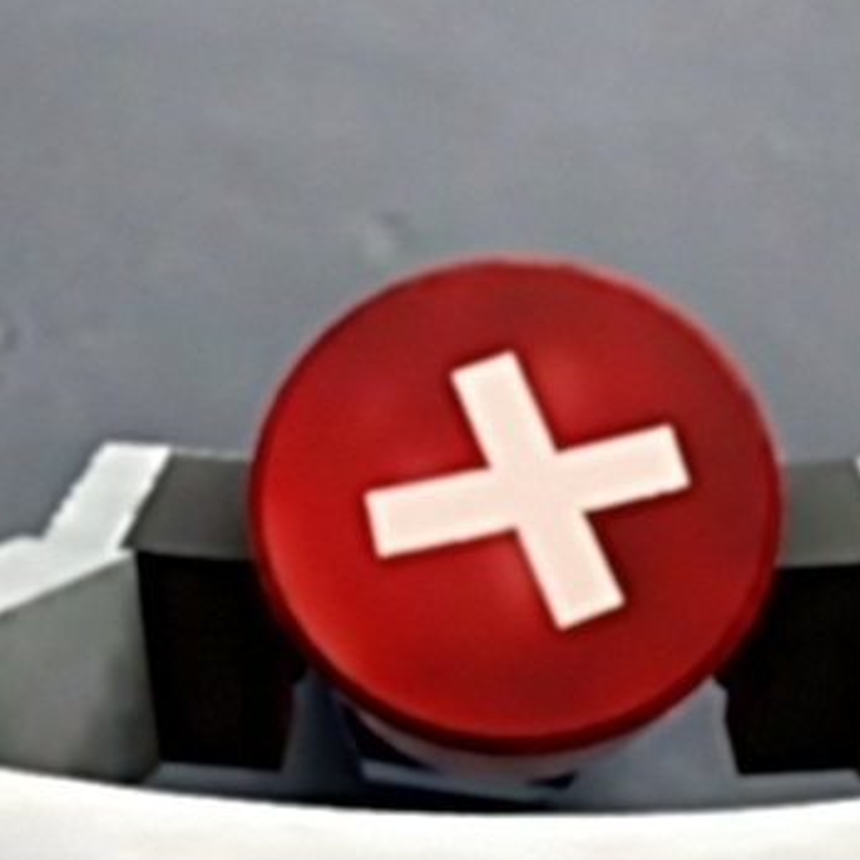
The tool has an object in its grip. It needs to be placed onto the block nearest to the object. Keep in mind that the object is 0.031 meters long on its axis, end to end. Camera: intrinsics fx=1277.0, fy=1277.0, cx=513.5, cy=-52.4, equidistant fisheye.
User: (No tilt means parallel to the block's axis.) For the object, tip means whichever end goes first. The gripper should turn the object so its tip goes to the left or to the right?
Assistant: So the tip goes to the left.

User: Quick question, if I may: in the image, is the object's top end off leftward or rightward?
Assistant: It is off 5° leftward.

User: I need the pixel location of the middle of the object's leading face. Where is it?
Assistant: [509, 593]

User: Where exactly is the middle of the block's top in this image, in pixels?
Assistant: [489, 609]

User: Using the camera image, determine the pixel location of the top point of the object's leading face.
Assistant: [509, 414]

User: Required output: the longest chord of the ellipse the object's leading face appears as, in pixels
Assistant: 392

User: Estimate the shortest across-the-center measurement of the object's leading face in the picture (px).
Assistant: 366

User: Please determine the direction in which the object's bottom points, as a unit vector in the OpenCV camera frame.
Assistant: [-0.02, 0.65, 0.76]

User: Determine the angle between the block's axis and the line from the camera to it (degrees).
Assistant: 11

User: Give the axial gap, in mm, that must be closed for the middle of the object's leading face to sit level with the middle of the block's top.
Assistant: Unclear when looking along the axis: about 2 to 14 mm. A look from the side would settle it.

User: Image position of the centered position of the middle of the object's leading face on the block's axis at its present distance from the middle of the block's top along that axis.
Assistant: [495, 595]

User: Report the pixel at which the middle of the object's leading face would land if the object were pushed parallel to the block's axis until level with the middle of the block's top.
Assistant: [502, 607]
